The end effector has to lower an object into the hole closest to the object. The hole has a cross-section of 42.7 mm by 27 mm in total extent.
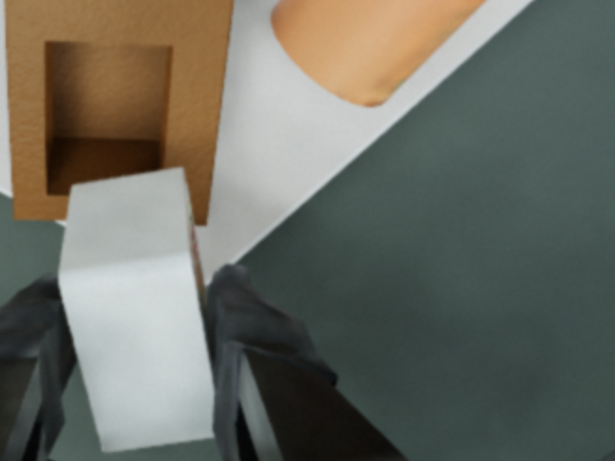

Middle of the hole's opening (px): [106, 124]
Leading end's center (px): [144, 255]
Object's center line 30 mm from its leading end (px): [145, 341]
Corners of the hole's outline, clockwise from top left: [44, 40], [173, 45], [161, 199], [46, 195]
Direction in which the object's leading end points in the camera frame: [-0.03, -0.47, 0.88]
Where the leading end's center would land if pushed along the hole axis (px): [144, 135]
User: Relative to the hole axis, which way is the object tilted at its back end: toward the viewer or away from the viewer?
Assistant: Toward
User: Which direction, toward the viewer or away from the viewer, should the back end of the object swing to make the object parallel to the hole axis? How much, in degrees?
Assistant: Away, 16°
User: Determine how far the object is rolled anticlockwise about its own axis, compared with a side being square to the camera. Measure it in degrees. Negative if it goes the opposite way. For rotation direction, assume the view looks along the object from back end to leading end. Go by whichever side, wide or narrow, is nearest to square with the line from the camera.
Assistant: +10
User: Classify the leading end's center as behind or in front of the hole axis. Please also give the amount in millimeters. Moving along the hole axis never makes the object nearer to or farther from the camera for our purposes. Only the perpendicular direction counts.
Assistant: Behind, 3 mm
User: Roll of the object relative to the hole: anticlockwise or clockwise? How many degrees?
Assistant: Anticlockwise, 13°
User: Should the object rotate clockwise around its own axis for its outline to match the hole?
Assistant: Yes
